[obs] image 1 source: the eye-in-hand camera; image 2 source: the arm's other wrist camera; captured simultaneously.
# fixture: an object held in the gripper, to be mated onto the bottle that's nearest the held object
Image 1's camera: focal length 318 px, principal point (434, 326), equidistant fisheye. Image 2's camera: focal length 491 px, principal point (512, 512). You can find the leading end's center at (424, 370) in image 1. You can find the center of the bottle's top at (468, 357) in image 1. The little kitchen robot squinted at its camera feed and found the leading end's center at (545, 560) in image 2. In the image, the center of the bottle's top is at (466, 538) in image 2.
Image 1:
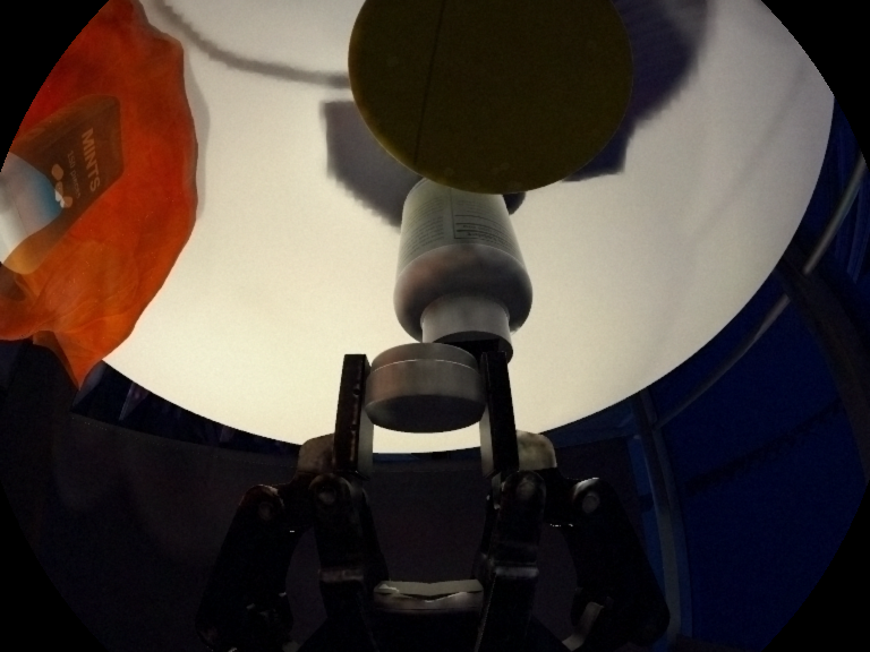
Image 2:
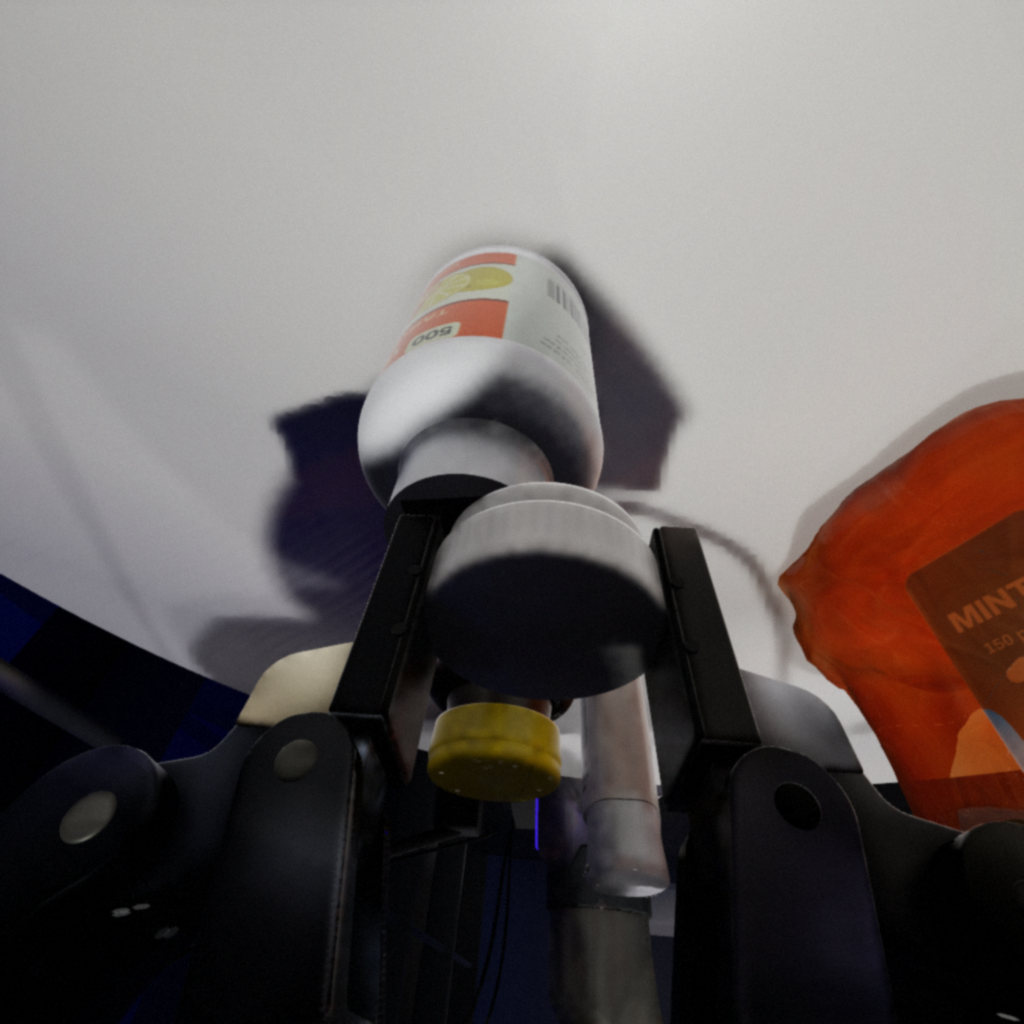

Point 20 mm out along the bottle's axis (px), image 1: (472, 411)
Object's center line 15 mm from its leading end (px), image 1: (424, 412)
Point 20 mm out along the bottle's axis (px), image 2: (450, 626)
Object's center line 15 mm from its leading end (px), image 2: (542, 627)
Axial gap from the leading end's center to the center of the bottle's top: 5 mm
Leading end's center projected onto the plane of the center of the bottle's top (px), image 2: (545, 541)
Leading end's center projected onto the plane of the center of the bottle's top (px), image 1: (424, 358)
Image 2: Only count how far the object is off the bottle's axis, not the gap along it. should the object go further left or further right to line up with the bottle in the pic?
further left
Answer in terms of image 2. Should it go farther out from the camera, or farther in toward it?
Farther out from the camera, 1 mm.
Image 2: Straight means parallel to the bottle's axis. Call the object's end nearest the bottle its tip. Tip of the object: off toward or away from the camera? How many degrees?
Away, 2.8°
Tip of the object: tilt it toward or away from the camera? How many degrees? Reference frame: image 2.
Toward, 2.8°
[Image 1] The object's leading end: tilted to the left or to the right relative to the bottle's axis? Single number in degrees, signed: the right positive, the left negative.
-0.8
